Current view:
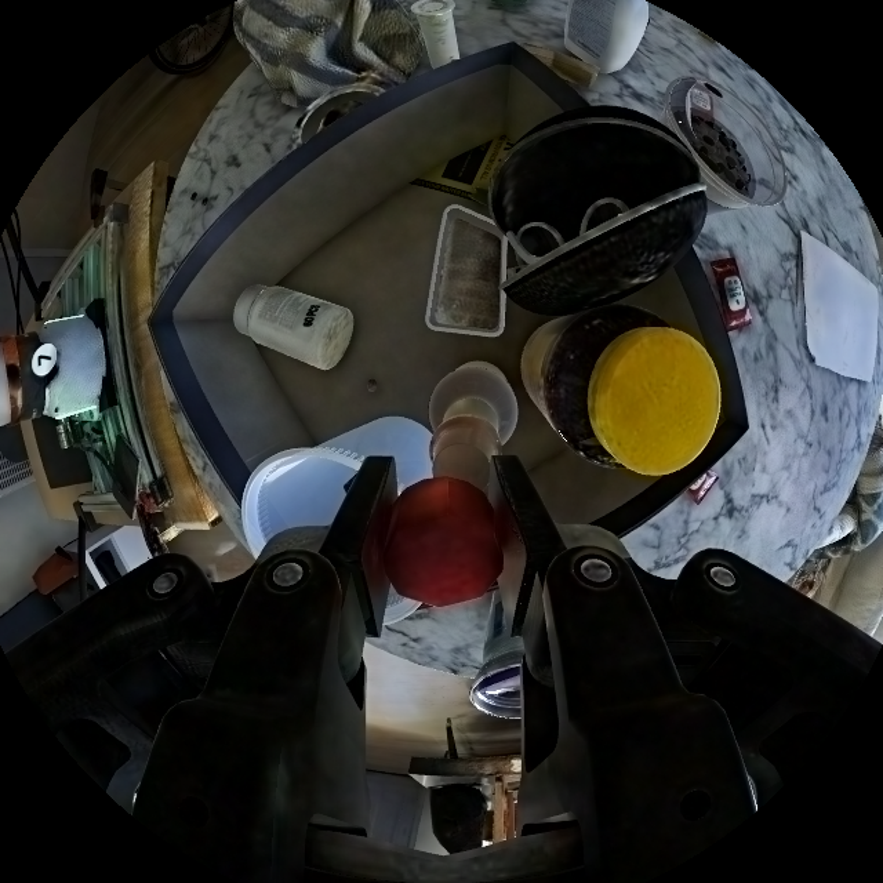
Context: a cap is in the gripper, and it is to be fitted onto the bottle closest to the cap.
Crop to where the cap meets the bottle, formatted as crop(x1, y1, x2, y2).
crop(320, 420, 510, 610)
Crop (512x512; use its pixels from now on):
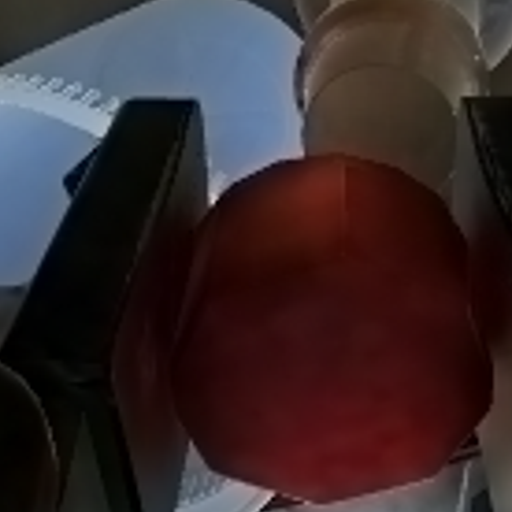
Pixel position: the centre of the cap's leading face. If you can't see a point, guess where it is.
[327, 281]
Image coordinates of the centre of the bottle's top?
[381, 141]
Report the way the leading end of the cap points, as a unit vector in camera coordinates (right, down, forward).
[-0.01, -0.37, 0.93]
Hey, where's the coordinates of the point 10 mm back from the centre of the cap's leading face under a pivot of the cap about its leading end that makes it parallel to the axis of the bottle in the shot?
[310, 347]
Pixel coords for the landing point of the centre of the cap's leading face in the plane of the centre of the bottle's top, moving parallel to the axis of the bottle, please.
[361, 153]
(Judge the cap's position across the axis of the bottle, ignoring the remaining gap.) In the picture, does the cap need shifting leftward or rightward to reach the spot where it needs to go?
It needs shifting rightward.
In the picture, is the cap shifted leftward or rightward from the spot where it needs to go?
It's shifted leftward.
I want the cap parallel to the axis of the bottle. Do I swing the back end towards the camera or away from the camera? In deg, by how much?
towards, 3 degrees
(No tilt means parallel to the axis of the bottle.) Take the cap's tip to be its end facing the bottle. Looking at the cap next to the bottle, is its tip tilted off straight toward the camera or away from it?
Its tip is tilted off toward the camera.
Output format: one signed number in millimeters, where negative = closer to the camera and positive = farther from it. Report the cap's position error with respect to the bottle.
2.0
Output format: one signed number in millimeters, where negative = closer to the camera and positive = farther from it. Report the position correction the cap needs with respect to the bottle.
-2.0
